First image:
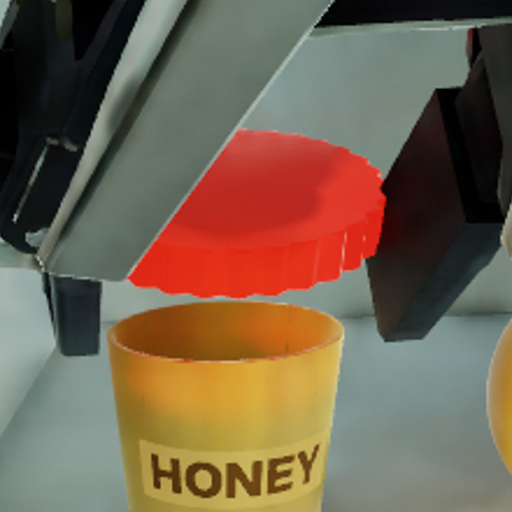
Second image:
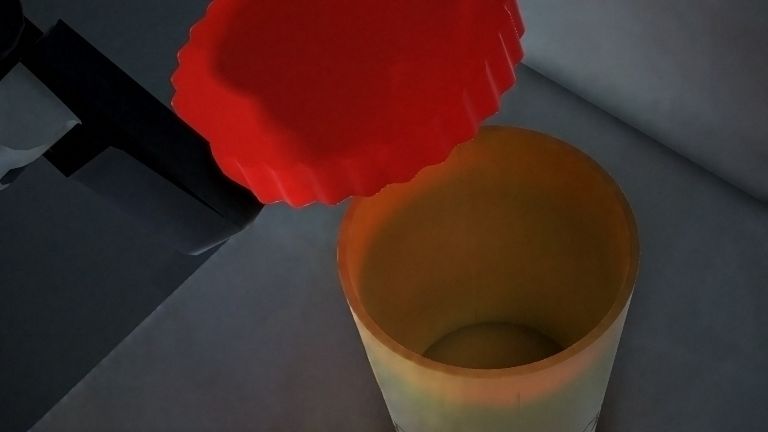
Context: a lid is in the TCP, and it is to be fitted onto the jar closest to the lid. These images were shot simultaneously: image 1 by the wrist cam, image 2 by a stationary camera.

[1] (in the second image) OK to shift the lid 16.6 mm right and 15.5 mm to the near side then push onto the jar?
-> Not yet. Tilt the lid's tail end 13° right and 9° to the near side, pivoting on its bottom. Then make that move, and push it straight on.
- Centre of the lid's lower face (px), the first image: (223, 226)
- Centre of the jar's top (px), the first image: (222, 328)
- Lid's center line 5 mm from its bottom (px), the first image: (224, 198)
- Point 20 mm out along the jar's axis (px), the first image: (222, 224)
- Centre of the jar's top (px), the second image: (487, 243)
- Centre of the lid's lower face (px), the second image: (354, 74)
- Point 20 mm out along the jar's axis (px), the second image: (483, 164)
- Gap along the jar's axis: 23.7 mm
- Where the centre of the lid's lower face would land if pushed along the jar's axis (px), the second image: (369, 171)
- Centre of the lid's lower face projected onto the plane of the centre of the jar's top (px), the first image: (223, 363)
